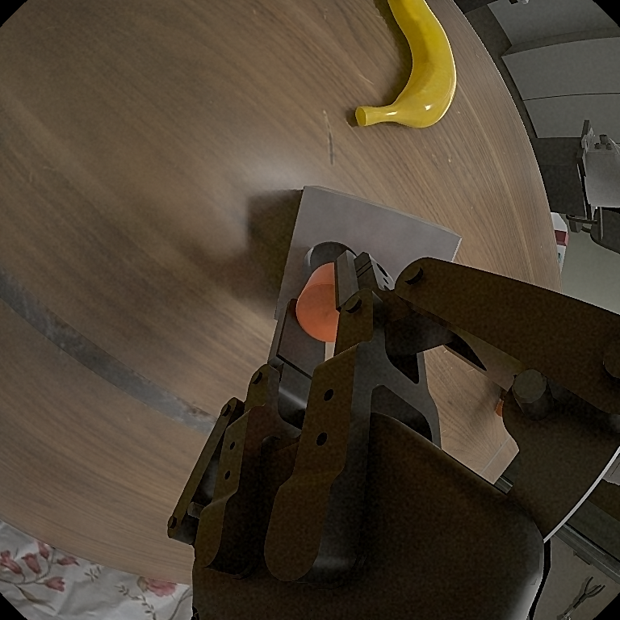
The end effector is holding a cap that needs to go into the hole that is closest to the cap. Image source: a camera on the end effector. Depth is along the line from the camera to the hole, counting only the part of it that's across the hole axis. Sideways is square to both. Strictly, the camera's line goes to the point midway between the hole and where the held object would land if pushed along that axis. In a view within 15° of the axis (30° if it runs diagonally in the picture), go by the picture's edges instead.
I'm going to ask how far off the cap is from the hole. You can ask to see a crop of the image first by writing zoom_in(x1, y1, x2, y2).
zoom_in(270, 190, 440, 360)
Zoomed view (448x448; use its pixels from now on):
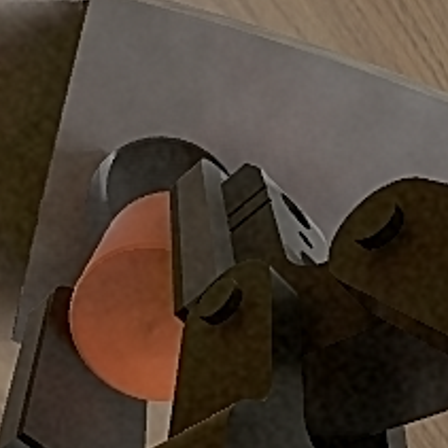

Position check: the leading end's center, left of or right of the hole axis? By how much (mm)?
6.3 mm right

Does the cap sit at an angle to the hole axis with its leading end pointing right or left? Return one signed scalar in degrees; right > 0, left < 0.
-3

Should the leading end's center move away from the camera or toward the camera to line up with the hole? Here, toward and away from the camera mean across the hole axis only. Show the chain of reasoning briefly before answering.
Leading end at (176, 265), hole at (162, 215)
Gap along the axis ≈ 2.9 mm
Pushed straight in, it lands at (179, 259)
Its miss has a component of 30.4 px away from the camera
Scale that way ≈ 5.25 px/mm
Offset = 30.4 / 5.25 = 5.8 mm
=> Toward
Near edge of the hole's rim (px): (200, 146)
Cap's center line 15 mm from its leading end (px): (163, 301)
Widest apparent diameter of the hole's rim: 160 px
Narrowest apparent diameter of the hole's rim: 149 px
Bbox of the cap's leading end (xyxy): [101, 191, 253, 333]
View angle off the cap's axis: 24°
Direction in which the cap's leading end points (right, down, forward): [0.22, -0.44, 0.87]
